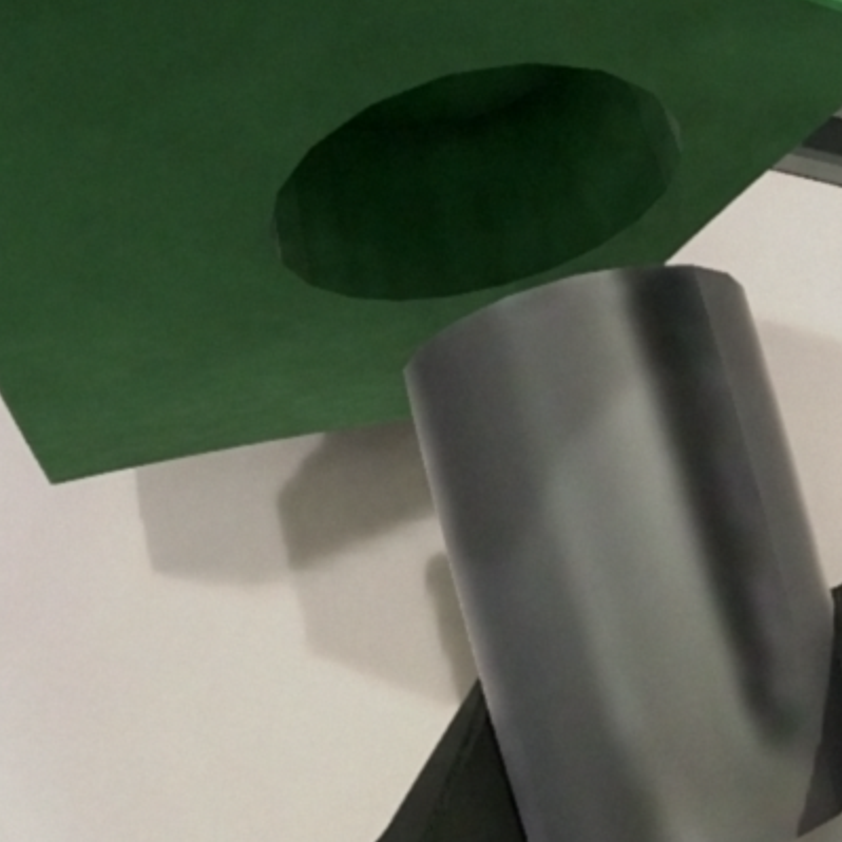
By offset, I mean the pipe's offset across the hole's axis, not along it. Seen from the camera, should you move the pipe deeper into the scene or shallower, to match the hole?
Shallower

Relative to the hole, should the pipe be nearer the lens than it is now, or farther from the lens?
Nearer

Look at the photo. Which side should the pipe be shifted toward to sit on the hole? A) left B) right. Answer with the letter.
A

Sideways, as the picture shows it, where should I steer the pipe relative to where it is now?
Further left

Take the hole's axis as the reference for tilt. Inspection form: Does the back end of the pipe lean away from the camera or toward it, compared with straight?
The back end leans 3.3° away from the camera.

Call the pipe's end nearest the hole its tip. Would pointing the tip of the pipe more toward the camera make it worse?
Yes
